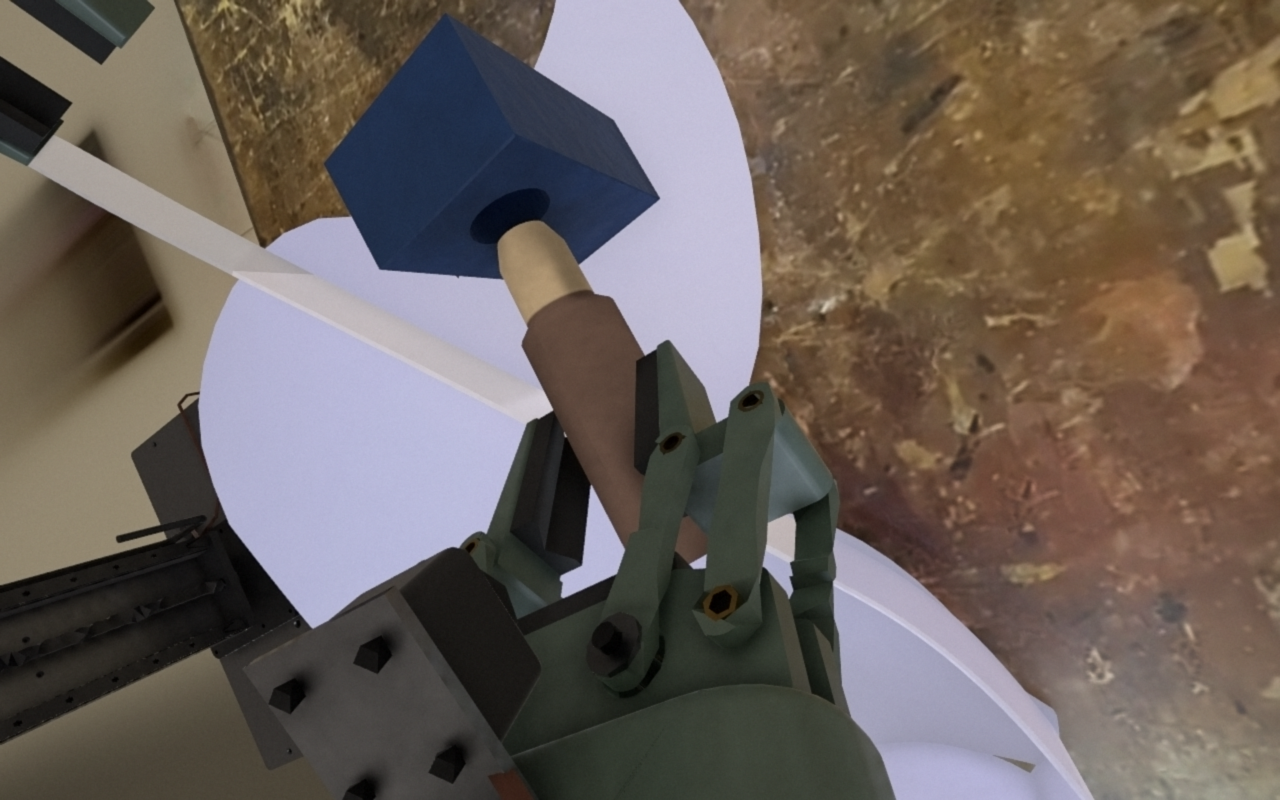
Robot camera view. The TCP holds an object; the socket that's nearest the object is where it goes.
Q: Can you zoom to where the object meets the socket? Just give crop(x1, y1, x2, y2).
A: crop(390, 80, 850, 540)
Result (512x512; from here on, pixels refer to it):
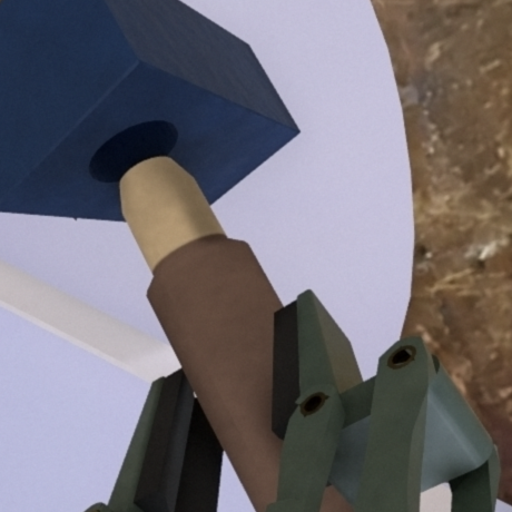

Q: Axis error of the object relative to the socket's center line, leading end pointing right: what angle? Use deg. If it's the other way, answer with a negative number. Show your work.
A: Leading end at [145, 172]
50 mm back along its center line: [222, 315]
If it were straight, that would be at [225, 314]
The difference has a component of 3.4 px left
At about 3.4 px/mm, that's 3.4 / 3.4 = 1.0 mm
Its rear end leans asin(1.0 / 50) = 1° that way, so its leading end points right
Answer: 1

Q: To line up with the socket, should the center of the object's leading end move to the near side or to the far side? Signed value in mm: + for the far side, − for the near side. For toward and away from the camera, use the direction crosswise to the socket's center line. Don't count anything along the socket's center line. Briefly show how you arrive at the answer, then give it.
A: Leading end at [145, 172], socket at [134, 152]
Gap along the axis ≈ 2.5 mm
Pushed straight in, it lands at [141, 165]
Its miss has a component of 14.5 px to the far side
Scale that way ≈ 1.58 px/mm
Offset = 14.5 / 1.58 = 9.2 mm
Answer: -9.2

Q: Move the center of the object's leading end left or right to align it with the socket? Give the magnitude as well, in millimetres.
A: 0.1 mm left
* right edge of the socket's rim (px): [177, 129]
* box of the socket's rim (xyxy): [88, 120, 178, 182]
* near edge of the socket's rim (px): [121, 130]
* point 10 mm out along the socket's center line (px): [150, 182]
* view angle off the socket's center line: 63 degrees
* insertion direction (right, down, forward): [-0.49, -0.87, 0.10]
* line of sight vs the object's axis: 64 degrees
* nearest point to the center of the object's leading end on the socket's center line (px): [138, 160]
